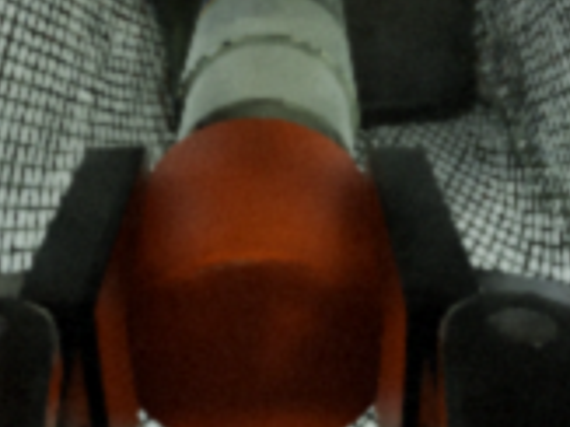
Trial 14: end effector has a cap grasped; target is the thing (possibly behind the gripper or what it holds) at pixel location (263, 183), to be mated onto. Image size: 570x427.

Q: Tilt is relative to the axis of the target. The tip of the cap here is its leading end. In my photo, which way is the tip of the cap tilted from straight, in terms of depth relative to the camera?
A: Toward the camera
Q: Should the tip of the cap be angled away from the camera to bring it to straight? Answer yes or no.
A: yes
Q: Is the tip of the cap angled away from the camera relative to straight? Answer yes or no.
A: no
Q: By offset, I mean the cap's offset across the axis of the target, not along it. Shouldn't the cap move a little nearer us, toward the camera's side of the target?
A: No
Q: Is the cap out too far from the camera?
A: No
